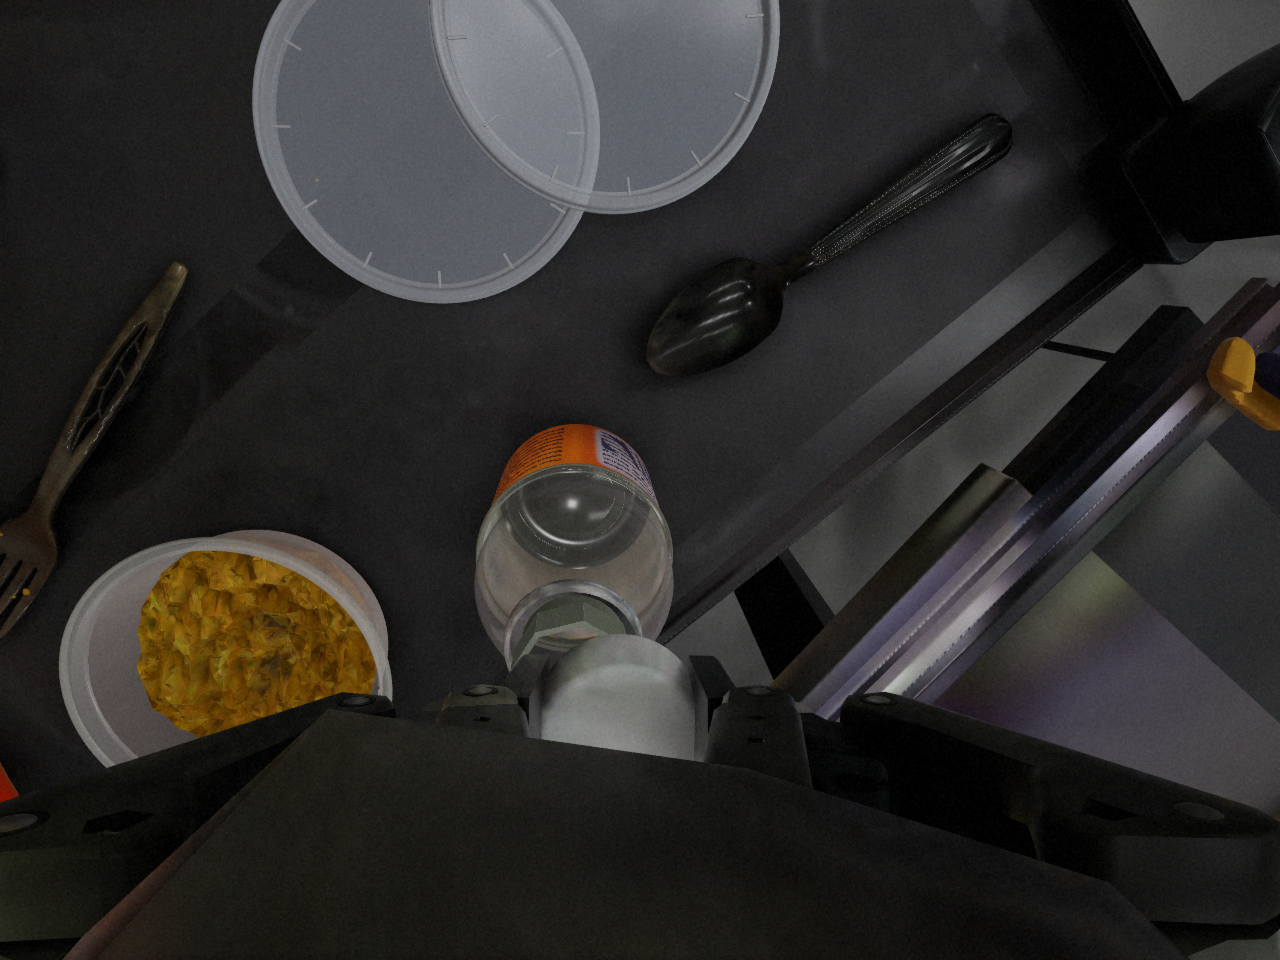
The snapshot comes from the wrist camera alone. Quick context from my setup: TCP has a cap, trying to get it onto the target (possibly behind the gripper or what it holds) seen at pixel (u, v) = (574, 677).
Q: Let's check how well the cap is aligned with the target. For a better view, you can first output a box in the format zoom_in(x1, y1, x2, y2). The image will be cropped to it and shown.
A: zoom_in(460, 510, 860, 910)
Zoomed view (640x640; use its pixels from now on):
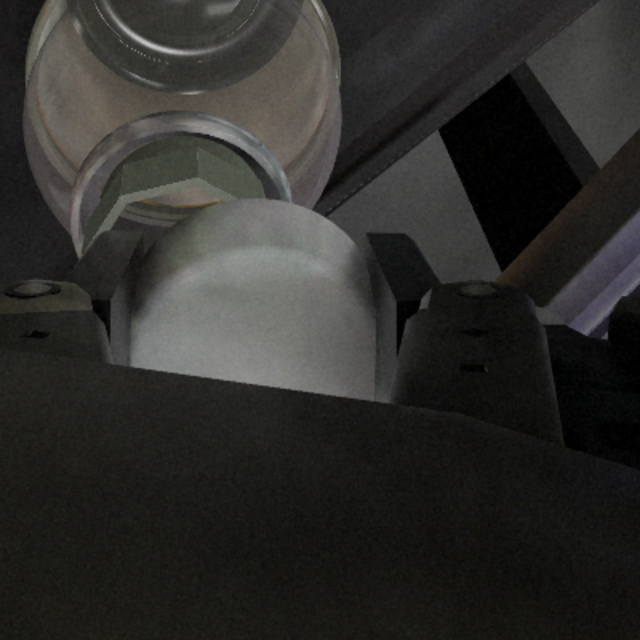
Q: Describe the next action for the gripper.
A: Move the cap 0.0099 m left and 0.0019 m toward the camera. Then guide it straight on.
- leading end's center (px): [253, 309]
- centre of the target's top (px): [182, 268]
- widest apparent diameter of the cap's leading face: 249 px
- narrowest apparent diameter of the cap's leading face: 217 px
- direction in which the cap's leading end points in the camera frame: [-0.05, -0.28, 0.96]
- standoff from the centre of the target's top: 0.0086 m
